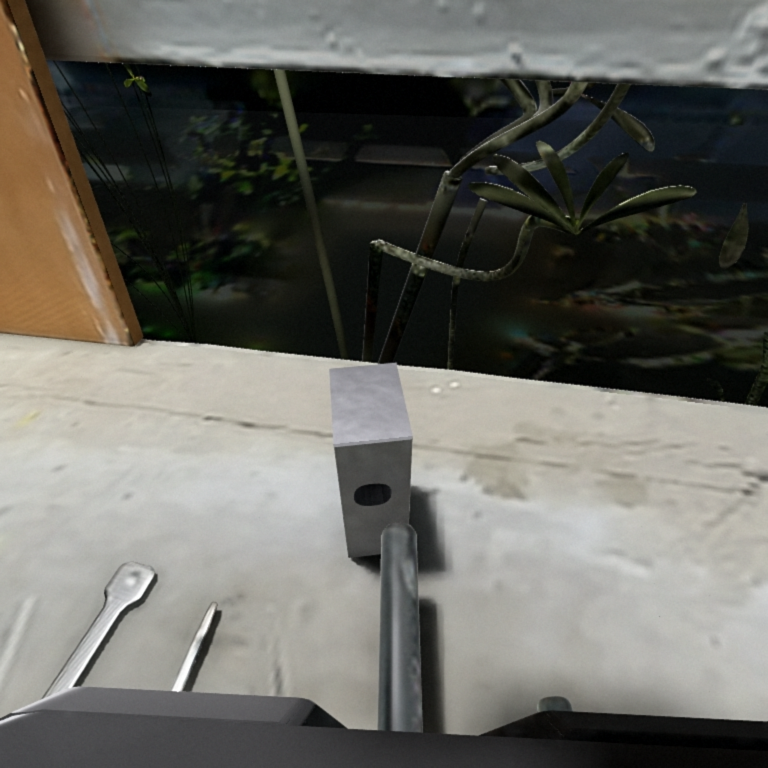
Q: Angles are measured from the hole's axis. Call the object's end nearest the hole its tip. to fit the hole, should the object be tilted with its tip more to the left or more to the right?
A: left
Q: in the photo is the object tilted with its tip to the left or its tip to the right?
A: right
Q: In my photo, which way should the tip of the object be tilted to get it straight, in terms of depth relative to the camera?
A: Away from the camera
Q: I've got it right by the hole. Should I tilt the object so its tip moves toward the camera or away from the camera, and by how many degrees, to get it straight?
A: Tip away from the camera, 5°
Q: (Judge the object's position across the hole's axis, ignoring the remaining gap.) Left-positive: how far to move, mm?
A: 5.5 mm
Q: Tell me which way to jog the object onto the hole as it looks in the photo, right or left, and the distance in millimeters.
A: Left, 5.5 millimeters
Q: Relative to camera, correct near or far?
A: Near
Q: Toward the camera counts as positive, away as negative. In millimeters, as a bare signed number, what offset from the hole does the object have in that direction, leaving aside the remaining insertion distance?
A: -1.9
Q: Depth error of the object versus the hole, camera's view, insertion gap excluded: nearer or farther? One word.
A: farther
